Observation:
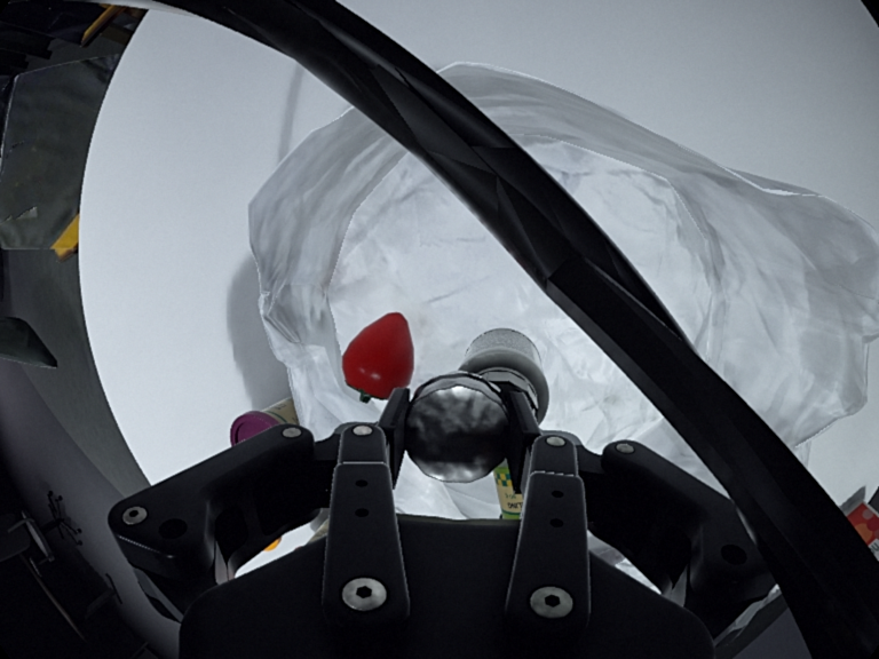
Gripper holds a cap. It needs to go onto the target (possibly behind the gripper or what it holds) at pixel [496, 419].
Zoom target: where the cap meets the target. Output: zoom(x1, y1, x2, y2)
zoom(300, 290, 590, 580)
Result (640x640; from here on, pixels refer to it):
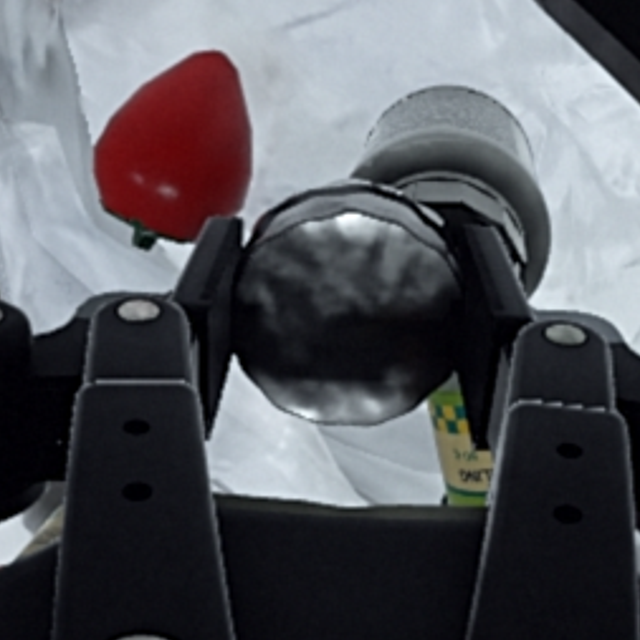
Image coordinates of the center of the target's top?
(435, 285)
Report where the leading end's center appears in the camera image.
(348, 289)
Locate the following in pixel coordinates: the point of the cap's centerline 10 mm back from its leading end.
(347, 313)
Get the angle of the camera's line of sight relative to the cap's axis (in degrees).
23 deg
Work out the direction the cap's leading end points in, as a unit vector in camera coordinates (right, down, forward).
[0.07, -0.16, 0.99]
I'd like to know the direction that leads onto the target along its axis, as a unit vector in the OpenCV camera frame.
[0.19, -0.18, 0.97]
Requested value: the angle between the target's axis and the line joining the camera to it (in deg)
24 deg
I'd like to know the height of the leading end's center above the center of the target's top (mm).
9.6 mm
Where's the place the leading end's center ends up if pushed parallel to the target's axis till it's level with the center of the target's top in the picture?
(356, 268)
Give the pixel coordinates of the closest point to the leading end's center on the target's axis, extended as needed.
(433, 308)
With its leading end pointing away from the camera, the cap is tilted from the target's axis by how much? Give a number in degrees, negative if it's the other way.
3
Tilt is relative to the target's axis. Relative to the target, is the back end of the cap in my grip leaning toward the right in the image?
Yes
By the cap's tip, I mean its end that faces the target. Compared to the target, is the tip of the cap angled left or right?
Left.
